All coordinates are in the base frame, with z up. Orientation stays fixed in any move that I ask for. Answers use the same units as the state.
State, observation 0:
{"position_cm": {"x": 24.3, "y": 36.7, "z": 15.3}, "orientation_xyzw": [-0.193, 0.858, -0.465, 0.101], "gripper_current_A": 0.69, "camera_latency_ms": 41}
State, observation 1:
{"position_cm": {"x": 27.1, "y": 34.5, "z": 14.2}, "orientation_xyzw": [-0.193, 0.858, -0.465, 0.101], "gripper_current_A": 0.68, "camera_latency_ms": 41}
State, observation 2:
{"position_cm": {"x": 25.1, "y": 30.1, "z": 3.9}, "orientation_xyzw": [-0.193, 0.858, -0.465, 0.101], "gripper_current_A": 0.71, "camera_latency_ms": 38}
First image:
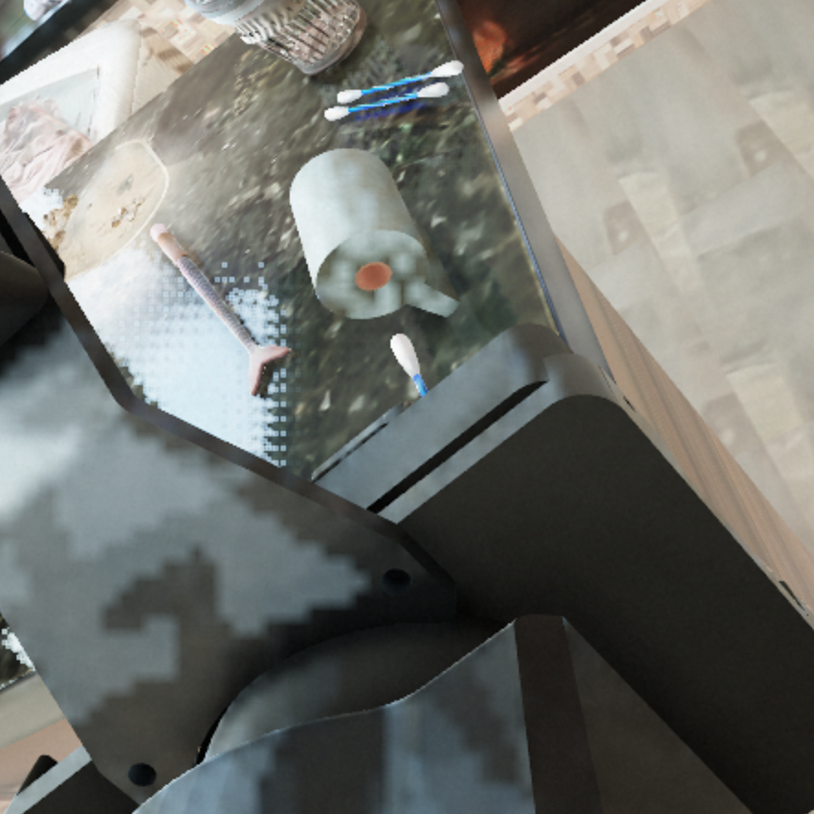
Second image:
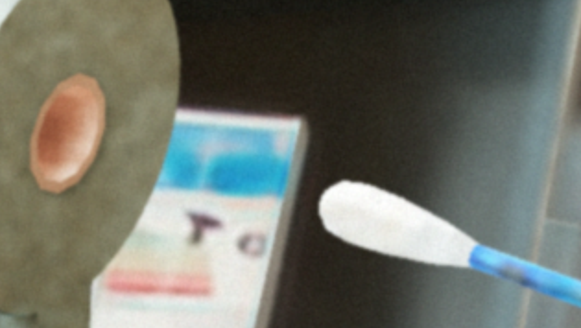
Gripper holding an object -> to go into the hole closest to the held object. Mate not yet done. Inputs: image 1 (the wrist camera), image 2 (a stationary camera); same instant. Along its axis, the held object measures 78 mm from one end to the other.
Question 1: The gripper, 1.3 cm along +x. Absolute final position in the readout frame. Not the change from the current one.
{"x": 26.4, "y": 30.1, "z": 3.9}
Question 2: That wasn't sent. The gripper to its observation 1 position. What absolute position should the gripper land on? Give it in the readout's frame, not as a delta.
{"x": 27.1, "y": 34.5, "z": 14.2}
